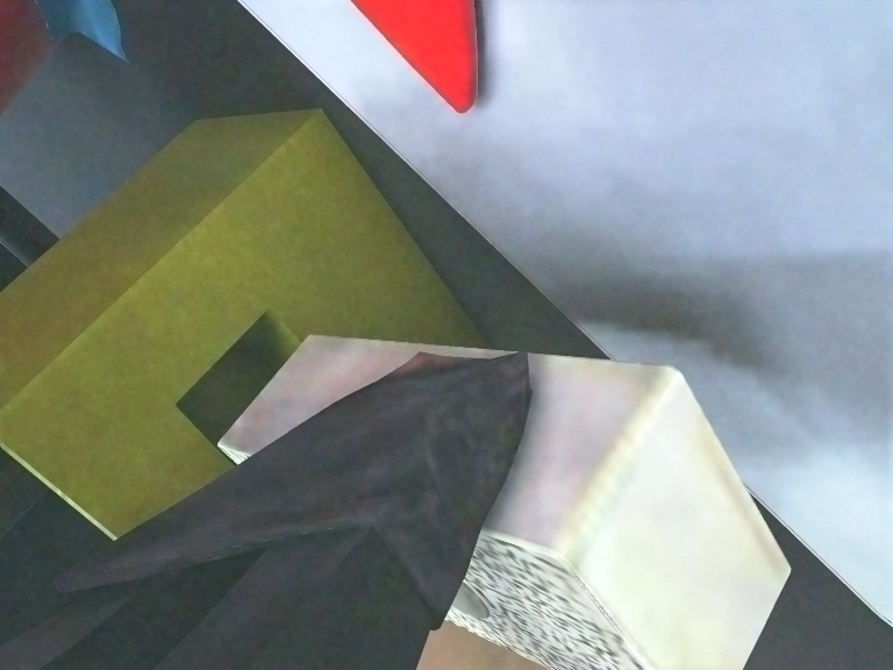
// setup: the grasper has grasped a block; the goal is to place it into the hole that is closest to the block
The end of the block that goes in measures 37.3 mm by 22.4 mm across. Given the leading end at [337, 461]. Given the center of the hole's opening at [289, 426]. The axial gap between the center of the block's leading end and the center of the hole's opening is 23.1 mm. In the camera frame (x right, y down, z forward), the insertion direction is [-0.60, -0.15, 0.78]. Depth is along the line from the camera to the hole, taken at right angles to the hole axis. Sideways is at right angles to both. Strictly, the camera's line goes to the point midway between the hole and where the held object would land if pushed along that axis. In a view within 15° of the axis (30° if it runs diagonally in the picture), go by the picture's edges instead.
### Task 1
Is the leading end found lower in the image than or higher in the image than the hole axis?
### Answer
lower
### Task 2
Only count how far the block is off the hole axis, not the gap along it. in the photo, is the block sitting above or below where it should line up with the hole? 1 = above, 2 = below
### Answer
2
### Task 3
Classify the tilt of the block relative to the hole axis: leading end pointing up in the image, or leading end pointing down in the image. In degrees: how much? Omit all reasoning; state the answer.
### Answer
6° down
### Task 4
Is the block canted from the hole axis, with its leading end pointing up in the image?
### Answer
no
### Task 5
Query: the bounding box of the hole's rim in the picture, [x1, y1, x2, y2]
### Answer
[173, 306, 387, 538]
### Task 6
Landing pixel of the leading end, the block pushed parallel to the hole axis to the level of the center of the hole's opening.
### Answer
[271, 428]
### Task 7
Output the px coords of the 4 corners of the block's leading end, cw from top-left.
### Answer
[306, 332], [441, 477], [366, 583], [213, 443]
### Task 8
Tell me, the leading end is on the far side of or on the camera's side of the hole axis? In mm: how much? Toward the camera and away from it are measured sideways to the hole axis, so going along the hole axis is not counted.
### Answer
3.1 mm to the camera's side
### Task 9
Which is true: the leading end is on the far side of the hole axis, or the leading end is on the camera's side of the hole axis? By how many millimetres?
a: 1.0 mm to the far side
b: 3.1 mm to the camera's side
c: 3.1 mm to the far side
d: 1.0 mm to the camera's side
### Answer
b
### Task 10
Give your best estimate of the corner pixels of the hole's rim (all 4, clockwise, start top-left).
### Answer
[270, 306], [387, 444], [307, 538], [173, 406]
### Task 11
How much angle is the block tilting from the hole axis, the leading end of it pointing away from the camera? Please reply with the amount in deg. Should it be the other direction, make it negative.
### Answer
+4
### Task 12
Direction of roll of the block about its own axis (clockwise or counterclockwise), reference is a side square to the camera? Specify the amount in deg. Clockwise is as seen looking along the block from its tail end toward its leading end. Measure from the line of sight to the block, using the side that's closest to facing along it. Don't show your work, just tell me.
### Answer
25° clockwise
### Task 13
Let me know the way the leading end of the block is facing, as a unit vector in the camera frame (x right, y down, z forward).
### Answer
[-0.60, -0.03, 0.80]
